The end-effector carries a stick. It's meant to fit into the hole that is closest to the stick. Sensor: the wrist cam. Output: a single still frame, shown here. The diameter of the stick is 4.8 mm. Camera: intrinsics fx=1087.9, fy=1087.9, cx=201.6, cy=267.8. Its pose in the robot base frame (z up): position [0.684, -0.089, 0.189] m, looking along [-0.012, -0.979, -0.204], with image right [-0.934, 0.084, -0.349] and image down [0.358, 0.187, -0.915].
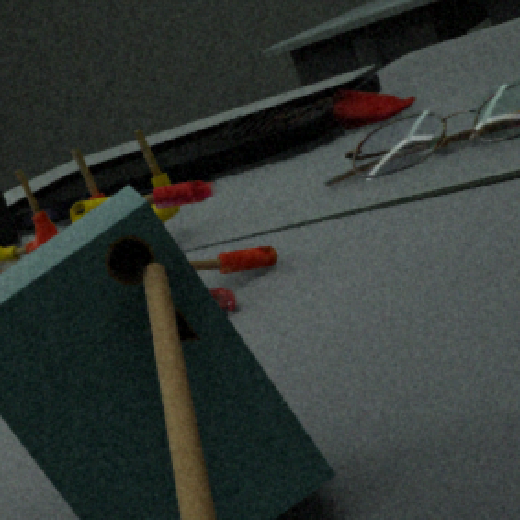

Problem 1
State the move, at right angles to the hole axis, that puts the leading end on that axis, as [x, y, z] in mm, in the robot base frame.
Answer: [3.6, 0.3, 4.1]

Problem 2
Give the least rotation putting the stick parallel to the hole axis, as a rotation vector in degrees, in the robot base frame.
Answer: [14, 1, 8]

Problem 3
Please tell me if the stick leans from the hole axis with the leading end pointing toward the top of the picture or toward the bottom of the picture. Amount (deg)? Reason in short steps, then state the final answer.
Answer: Leading end at [154, 272]
50 mm back along its center line: [178, 407]
If it were straight, that would be at [192, 324]
The difference has a component of 85.5 px toward the bottom of the picture
At about 6.19 px/mm, that's 85.5 / 6.19 = 13.8 mm
Its back end leans asin(13.8 / 50) = 16° that way, so its leading end points toward the top of the picture
So: Up, 16°

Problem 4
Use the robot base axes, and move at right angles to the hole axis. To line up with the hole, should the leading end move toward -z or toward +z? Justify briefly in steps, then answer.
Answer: Move to the right ≈ -4.8 mm, along [-0.93, -0.08, -0.35]
Move toward the bottom of the picture ≈ -2.5 mm, along [0.35, 0.03, -0.94]
z: -4.8 × -0.35 + -2.5 × -0.94 = 4.0 mm
So: +z

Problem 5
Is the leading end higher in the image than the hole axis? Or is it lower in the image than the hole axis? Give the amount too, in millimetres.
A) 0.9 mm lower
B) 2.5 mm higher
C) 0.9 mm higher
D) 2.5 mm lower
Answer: D

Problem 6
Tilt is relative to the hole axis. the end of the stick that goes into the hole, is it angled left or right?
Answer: right

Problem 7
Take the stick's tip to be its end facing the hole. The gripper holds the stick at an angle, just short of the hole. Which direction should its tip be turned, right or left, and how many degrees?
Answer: Left, 2 degrees

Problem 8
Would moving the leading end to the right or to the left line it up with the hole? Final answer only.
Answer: Left

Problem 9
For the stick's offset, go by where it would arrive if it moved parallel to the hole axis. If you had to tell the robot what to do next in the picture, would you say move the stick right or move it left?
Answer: I'd say move it left.
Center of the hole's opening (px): [130, 260]
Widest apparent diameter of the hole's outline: 43 px
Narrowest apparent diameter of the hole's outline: 42 px
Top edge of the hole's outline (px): [129, 238]
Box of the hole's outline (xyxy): [108, 239, 151, 281]
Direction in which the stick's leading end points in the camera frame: [-0.12, -0.42, 0.90]
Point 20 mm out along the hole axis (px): [140, 276]
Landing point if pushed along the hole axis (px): [154, 272]
